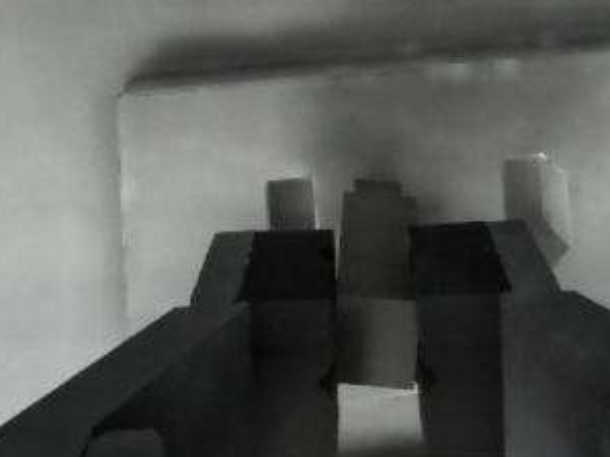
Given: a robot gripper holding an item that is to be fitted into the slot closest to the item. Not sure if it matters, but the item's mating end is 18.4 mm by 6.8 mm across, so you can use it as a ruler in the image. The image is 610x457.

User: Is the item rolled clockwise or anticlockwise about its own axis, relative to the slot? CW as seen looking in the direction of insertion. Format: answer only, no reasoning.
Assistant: Clockwise
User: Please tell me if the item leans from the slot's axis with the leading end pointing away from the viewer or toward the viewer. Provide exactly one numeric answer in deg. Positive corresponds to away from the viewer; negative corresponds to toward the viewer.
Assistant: 2.1
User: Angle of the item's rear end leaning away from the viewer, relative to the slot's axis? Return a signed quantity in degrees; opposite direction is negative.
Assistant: -2.1
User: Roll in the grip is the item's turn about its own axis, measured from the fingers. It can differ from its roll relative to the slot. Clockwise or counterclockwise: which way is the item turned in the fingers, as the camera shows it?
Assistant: clockwise
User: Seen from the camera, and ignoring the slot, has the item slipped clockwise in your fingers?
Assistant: Yes
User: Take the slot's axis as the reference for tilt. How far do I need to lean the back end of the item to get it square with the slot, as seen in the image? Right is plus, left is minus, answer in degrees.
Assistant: 7.1°
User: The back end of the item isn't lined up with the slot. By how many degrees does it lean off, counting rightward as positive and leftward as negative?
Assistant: -7.1°
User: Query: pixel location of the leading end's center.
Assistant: [372, 242]
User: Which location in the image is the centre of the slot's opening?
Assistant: [294, 244]
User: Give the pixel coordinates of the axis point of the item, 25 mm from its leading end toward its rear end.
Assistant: [375, 339]
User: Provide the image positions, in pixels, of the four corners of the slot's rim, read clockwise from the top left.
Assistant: [264, 181], [315, 176], [323, 307], [272, 313]
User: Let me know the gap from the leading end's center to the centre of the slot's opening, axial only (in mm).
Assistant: 1.9 mm
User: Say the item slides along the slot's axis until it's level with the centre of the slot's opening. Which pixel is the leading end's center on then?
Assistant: [371, 237]
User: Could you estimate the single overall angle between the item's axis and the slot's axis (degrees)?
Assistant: 7.4°
